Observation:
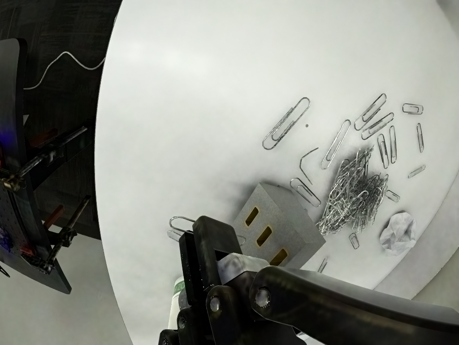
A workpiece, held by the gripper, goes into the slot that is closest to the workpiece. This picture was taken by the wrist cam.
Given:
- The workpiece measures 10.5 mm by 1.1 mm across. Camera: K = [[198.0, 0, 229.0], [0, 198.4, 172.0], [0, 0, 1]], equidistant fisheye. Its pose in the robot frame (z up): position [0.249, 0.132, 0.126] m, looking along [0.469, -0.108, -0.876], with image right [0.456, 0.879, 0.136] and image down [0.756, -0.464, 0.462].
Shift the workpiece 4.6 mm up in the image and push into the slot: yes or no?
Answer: No. Tilt the workpiece's back end 10° down in the image and 6° away from the camera, pivoting on its leading end. Then make that move, and push it straight in.
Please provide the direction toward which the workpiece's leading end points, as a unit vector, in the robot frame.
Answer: [0.90, 0.40, -0.18]
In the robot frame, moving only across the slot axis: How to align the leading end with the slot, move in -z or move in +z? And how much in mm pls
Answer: -z, 3.0 mm
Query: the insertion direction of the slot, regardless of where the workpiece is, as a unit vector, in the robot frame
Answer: [0.79, 0.56, -0.24]
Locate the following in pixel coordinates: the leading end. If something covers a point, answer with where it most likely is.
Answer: (244, 243)
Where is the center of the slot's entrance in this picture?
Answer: (264, 236)
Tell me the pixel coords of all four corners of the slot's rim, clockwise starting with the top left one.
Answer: (268, 225), (272, 231), (259, 247), (256, 241)
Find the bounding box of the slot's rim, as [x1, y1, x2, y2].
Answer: [256, 225, 272, 247]
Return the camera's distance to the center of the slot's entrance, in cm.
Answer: 13.1 cm
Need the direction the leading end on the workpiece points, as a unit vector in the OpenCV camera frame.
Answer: [0.74, 0.41, 0.53]
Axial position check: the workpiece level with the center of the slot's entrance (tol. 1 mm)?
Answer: No
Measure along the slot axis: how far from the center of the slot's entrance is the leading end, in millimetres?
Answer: 15.9 mm
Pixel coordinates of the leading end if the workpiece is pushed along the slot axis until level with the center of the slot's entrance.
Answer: (263, 243)
